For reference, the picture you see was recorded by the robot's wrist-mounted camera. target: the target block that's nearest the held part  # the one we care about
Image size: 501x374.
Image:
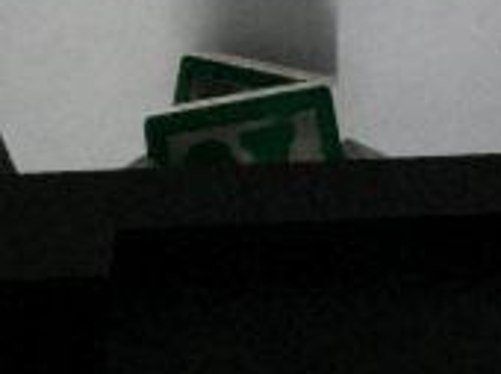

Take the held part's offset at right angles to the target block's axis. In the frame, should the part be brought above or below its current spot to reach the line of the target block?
Above
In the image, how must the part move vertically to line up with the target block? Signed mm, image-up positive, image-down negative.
+4.5 mm
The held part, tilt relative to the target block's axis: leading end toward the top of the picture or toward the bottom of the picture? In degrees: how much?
Down, 1°
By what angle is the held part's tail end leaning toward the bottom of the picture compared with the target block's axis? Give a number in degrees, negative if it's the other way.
-1
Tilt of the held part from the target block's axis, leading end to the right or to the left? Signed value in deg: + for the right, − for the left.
-11
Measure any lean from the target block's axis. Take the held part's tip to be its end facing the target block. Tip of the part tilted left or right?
Left
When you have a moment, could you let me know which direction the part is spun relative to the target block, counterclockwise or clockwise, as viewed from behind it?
Counterclockwise
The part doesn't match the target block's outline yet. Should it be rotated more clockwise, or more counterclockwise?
It should be rotated more clockwise.
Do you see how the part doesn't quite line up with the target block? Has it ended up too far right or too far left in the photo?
It's ended up too far right.
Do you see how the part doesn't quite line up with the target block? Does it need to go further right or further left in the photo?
It needs to go further left.
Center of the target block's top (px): (238, 150)
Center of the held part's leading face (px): (249, 181)
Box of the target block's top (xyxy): [147, 52, 328, 259]
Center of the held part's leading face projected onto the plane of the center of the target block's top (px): (254, 177)
